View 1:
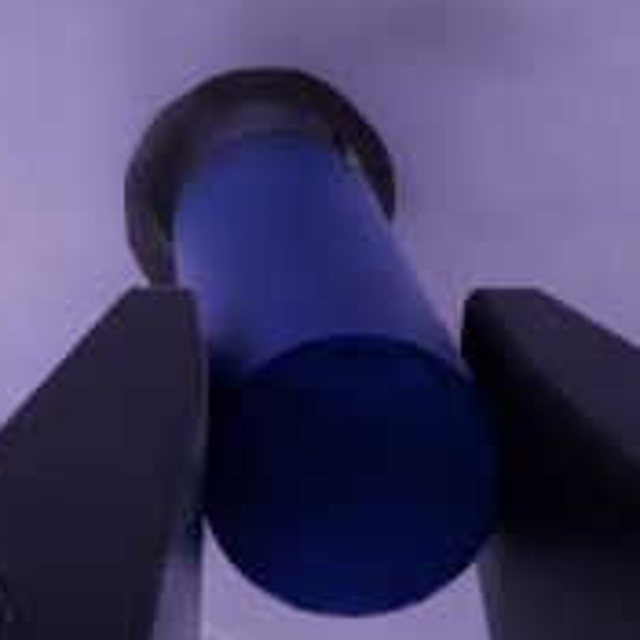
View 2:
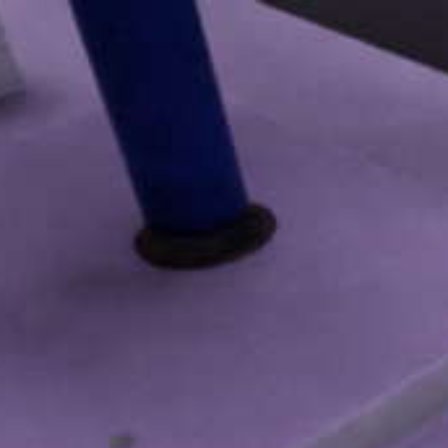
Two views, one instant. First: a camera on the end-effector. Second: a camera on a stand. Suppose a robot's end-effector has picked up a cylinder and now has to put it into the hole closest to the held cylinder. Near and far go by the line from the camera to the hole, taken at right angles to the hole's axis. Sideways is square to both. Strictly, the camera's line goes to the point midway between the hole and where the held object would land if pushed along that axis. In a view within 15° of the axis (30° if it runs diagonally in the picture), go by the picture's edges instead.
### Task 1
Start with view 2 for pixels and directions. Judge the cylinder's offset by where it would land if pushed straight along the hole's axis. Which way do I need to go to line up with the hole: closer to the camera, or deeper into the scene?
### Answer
Closer to the camera.
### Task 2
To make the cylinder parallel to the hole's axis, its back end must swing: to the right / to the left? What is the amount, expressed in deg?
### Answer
left, 1 degree
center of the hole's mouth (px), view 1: [259, 205]
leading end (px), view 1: [274, 226]
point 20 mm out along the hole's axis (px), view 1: [285, 278]
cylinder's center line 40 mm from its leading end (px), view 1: [330, 410]
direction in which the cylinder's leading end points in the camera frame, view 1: [0.03, -0.23, 0.97]
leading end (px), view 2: [199, 217]
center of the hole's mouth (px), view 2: [206, 232]
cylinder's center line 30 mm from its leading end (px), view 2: [139, 19]
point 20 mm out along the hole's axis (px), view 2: [166, 108]
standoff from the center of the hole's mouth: 2 mm
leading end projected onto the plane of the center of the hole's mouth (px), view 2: [202, 228]
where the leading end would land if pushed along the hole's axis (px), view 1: [272, 220]
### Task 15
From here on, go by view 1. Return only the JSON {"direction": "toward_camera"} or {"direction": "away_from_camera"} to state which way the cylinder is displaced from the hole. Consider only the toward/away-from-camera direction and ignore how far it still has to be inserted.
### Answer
{"direction": "away_from_camera"}
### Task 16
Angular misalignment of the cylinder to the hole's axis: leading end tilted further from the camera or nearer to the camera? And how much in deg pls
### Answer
0 degrees
